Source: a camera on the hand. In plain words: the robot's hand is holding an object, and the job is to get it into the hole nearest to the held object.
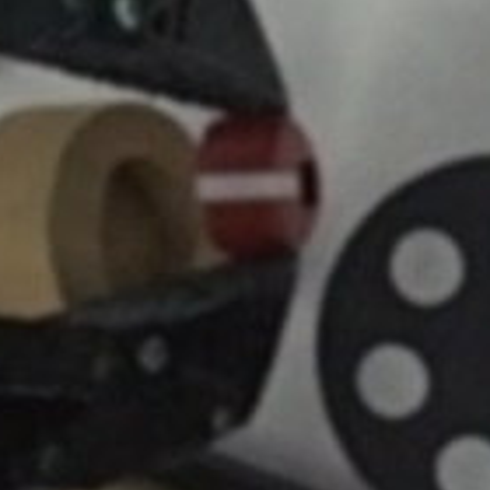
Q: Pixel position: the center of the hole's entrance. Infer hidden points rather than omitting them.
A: (151,233)
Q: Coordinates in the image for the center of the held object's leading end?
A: (225,187)
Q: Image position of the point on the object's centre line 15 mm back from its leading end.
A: (286,184)
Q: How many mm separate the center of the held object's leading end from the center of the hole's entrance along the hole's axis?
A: 21 mm
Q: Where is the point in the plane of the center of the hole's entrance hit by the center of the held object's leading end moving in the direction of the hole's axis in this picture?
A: (147,190)
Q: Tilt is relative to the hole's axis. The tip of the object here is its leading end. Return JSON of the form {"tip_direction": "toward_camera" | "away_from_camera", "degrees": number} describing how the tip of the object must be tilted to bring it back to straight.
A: {"tip_direction": "away_from_camera", "degrees": 7}
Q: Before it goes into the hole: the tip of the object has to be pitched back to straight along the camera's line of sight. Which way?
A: Away from the lens
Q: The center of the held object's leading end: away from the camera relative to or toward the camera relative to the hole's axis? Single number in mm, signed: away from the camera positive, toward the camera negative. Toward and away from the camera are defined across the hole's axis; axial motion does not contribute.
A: -1
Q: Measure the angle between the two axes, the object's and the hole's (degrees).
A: 7 degrees
